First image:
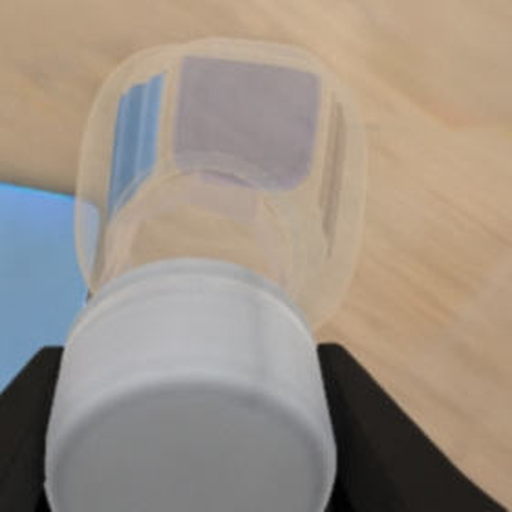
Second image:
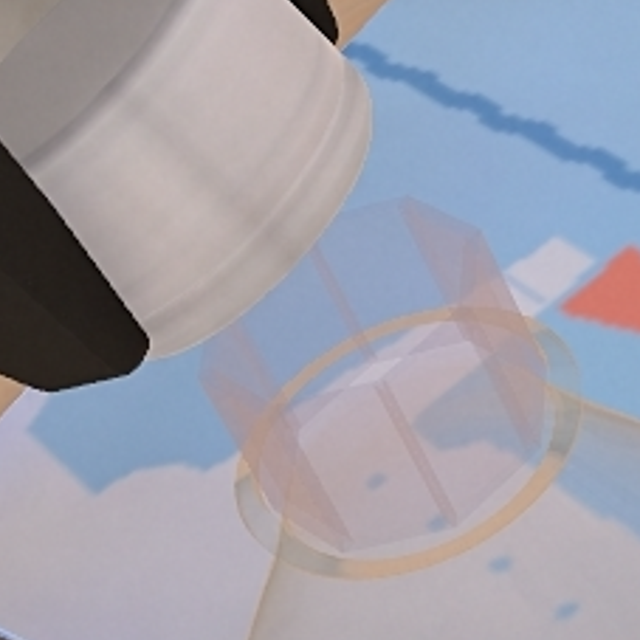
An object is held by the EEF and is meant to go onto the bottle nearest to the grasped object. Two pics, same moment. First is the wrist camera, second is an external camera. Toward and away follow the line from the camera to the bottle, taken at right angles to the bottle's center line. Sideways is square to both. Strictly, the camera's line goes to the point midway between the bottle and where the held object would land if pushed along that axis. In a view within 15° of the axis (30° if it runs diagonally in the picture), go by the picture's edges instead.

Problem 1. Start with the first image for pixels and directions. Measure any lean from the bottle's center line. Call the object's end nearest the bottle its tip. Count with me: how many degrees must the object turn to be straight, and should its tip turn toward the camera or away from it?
18 degrees, away from the camera.

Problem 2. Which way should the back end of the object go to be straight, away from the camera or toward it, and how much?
Toward the camera, 18 degrees.

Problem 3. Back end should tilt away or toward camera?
toward

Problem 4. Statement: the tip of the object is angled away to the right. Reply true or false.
false

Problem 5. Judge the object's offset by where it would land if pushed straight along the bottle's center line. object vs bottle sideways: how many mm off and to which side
2 mm, right

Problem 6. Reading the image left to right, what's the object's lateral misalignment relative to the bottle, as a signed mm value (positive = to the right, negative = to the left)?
+2 mm

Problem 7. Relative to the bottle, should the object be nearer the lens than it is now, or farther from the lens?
Nearer

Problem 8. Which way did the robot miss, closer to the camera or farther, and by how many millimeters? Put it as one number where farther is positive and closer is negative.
+5 mm

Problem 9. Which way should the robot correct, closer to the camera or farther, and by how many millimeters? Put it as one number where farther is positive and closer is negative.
-5 mm
